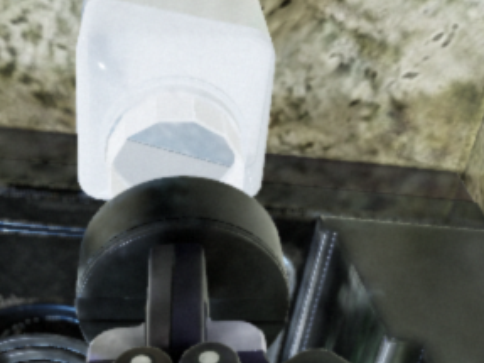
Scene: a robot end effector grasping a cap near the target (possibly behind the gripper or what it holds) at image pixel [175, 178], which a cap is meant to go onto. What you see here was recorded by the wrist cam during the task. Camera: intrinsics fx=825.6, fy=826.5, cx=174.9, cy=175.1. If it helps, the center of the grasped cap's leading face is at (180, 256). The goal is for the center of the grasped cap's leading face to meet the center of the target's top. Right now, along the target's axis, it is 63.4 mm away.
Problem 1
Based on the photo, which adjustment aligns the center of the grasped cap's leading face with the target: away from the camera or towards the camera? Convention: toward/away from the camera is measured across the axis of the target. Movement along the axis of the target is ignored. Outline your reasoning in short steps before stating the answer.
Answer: Leading end at (180, 256), target at (175, 178)
Gap along the axis ≈ 63.4 mm
Pushed straight on, it lands at (174, 142)
Its miss has a component of 36.0 px towards the camera
Scale that way ≈ 2.49 px/mm
Offset = 36.0 / 2.49 = 14.5 mm
Answer: Away
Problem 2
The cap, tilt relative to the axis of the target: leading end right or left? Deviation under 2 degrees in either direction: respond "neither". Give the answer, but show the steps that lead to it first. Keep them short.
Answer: Leading end at (180, 256)
10 mm back along its center line: (181, 280)
If it were straight, that would be at (181, 279)
The difference has a component of 0.4 px right
At about 3.76 px/mm, that's 0.4 / 3.76 = 0.1 mm
Its rear end leans asin(0.1 / 10) = 1° that way, so its leading end points left
Answer: neither
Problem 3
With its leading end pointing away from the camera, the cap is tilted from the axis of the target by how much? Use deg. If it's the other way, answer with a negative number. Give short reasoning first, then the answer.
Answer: If it were straight, the cap would be seen about 37° from end-on
It's seen about 41° from end-on
Its rear end leans 41 - 37 = 4° away from the camera, so its leading end points towards the camera
Answer: -4
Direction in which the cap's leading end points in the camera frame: [-0.04, -0.58, 0.82]
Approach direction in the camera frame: [-0.03, -0.53, 0.85]
